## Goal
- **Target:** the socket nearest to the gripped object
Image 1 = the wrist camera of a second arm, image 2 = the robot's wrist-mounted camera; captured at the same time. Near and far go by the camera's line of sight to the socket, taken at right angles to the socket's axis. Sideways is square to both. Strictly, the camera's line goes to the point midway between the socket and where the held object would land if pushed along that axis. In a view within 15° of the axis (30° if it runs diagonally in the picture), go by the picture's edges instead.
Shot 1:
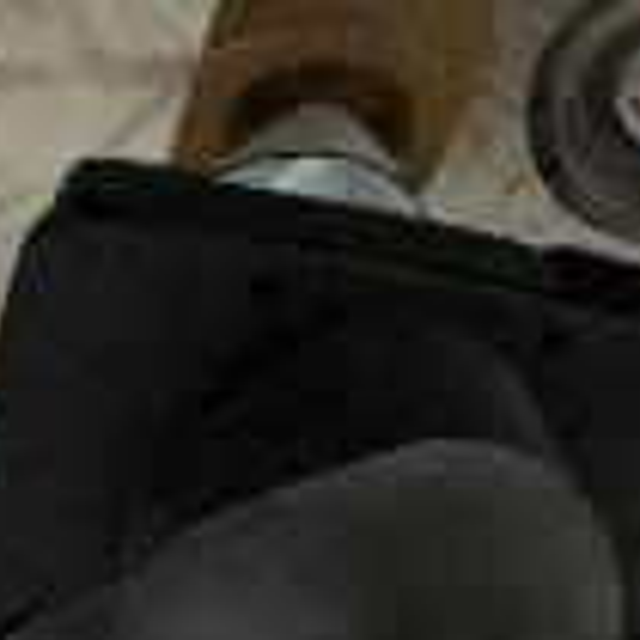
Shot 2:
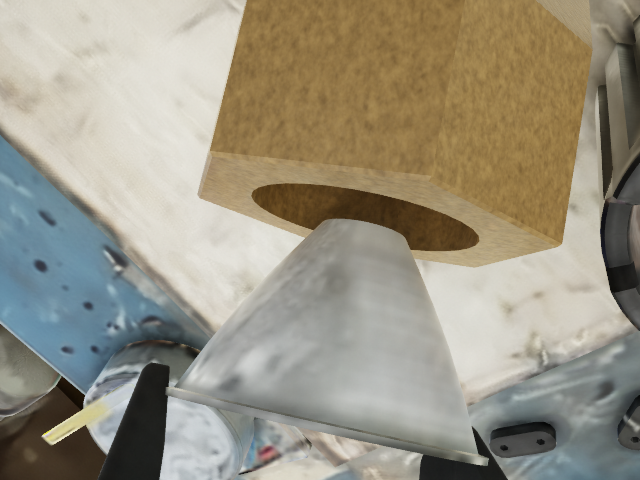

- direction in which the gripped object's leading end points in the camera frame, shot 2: [0.21, -0.95, 0.21]
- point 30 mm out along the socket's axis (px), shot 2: (325, 406)
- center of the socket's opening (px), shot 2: (363, 220)
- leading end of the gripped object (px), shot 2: (363, 232)
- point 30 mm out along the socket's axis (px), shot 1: (293, 240)
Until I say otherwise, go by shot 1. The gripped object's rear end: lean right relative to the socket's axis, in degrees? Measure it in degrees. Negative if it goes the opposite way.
-0.3
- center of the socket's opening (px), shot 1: (318, 126)
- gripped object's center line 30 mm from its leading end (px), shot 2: (324, 421)
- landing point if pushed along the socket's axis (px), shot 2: (366, 219)
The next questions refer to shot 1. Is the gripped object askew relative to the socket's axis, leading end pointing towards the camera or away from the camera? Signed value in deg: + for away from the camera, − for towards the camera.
1.8
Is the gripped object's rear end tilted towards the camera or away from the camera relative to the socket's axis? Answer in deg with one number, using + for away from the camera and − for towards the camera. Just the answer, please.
-1.8
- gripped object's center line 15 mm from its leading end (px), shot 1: (306, 183)
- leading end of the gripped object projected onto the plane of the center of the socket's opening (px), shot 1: (320, 121)
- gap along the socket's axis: 2.2 mm
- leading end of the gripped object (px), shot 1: (318, 128)
